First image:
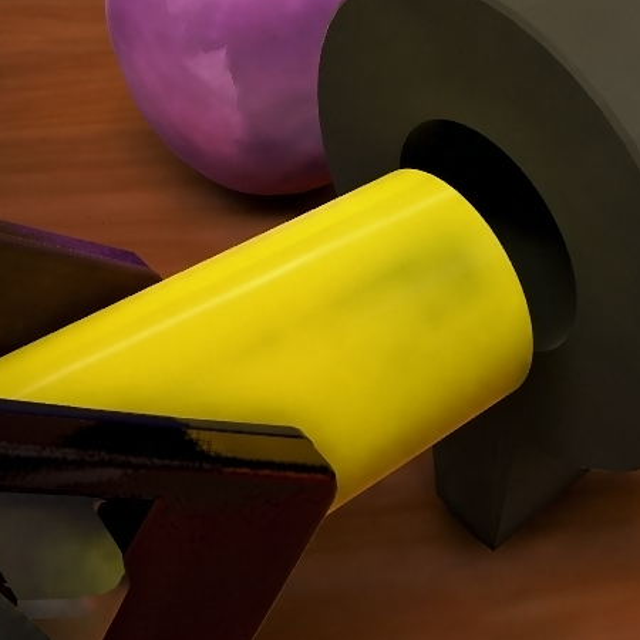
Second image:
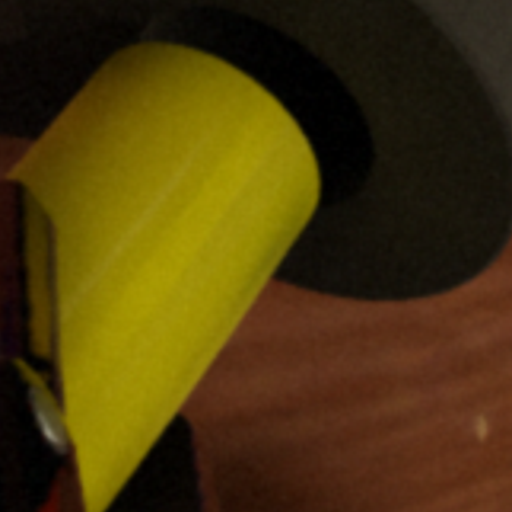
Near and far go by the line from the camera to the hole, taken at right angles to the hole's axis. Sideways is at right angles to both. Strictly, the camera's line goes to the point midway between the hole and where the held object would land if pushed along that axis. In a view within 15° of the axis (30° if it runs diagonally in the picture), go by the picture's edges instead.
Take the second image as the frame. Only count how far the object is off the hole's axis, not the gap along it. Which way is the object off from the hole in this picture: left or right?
left
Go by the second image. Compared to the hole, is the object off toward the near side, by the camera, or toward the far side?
Toward the far side, 3.1 mm.
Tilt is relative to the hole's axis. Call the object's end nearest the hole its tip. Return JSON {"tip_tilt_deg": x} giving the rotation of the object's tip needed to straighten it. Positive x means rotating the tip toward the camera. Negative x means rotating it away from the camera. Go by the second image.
{"tip_tilt_deg": 3}
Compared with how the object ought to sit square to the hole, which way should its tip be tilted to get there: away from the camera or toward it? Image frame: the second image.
Toward it
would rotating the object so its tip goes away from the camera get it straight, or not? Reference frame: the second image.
no
